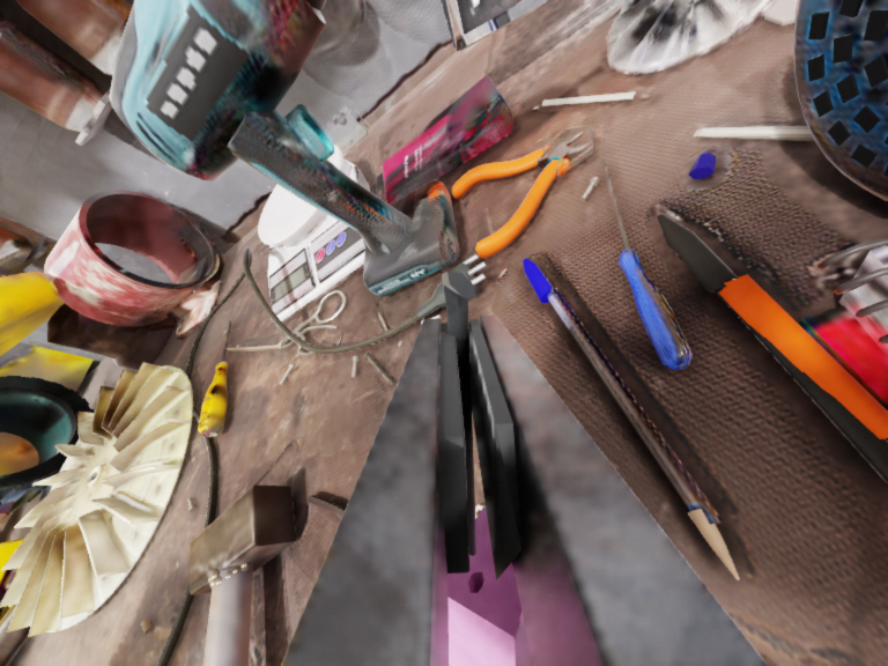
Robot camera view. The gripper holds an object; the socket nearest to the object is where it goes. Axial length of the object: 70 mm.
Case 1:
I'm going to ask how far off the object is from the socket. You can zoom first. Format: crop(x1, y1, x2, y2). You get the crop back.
crop(360, 400, 600, 640)
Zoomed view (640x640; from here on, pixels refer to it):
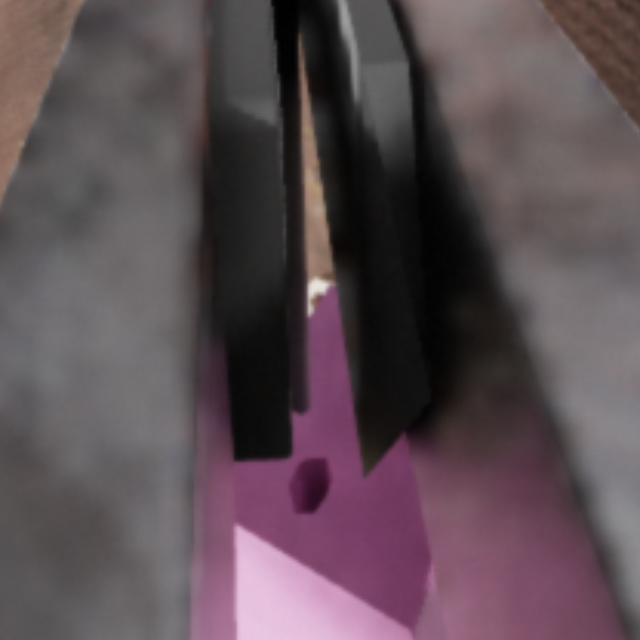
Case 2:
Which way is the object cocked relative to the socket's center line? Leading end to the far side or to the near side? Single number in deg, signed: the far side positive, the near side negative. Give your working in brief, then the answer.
Leading end at (305, 410)
30 mm back along its center line: (283, 129)
If it were straight, that would be at (288, 122)
The difference has a component of 6.3 px to the near side
At about 6.69 px/mm, that's 6.3 / 6.69 = 0.9 mm
Its tail end leans asin(0.9 / 30) = 2° that way, so its leading end points to the far side
Final answer: 2
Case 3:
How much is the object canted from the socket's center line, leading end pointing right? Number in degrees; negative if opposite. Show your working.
Leading end at (305, 410)
30 mm back along its center line: (283, 129)
If it were straight, that would be at (288, 122)
The difference has a component of 5.0 px left
At about 11.62 px/mm, that's 5.0 / 11.62 = 0.4 mm
Its tail end leans asin(0.4 / 30) = 1° that way, so its leading end points right
Final answer: 1
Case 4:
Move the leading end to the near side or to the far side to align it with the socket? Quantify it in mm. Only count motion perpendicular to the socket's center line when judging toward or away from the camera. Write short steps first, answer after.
Leading end at (305, 410), socket at (309, 483)
Gap along the axis ≈ 10.5 mm
Pushed straight in, it lands at (310, 500)
Its miss has a component of 16.4 px to the near side
Scale that way ≈ 10.53 px/mm
Offset = 16.4 / 10.53 = 1.6 mm
Final answer: far side, 1.6 mm
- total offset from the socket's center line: 1.6 mm
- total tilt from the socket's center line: 2°
